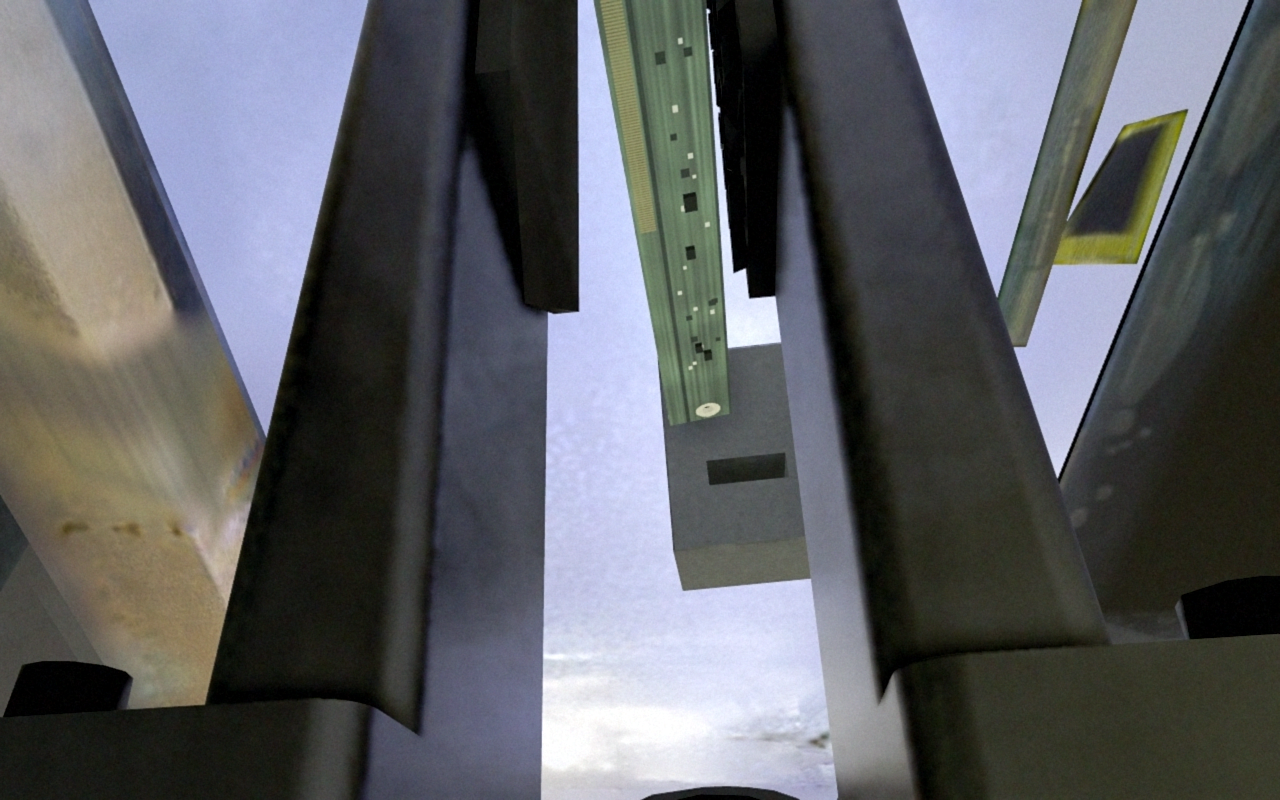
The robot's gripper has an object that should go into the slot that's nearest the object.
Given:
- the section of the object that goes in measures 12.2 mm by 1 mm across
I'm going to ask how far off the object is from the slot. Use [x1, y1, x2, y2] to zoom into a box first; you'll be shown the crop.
[610, 250, 850, 490]
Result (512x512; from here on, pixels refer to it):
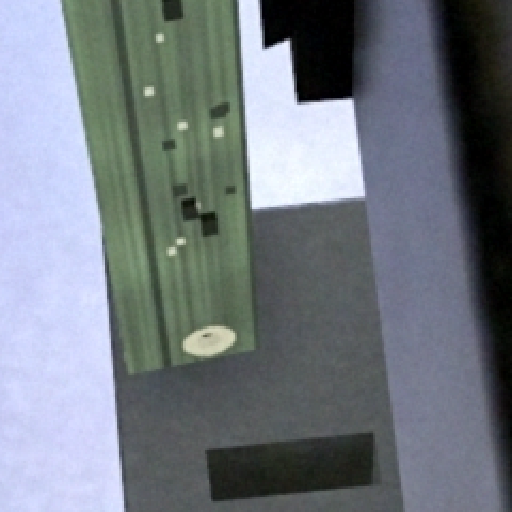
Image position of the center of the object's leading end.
[193, 357]
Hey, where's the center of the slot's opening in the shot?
[292, 466]
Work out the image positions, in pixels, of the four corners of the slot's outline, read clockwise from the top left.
[204, 449], [374, 431], [382, 484], [210, 502]
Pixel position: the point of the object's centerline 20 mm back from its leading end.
[179, 241]
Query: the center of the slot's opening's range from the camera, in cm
21.2 cm
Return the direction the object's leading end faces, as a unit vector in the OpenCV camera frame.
[0.11, 0.49, 0.86]
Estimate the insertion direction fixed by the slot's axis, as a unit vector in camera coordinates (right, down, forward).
[0.12, 0.49, 0.86]
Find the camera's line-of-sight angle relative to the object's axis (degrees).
29
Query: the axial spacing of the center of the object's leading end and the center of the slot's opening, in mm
23.6
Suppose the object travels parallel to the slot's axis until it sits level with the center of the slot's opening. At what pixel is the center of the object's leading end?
[207, 470]
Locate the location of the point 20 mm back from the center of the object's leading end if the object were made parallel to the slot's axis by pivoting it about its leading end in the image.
[177, 241]
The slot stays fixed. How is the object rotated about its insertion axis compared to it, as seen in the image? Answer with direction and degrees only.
counterclockwise 6 degrees
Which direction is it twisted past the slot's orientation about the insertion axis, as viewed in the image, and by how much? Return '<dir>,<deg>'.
counterclockwise,6
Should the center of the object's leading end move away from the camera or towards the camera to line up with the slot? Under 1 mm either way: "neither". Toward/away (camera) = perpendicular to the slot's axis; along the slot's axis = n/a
neither
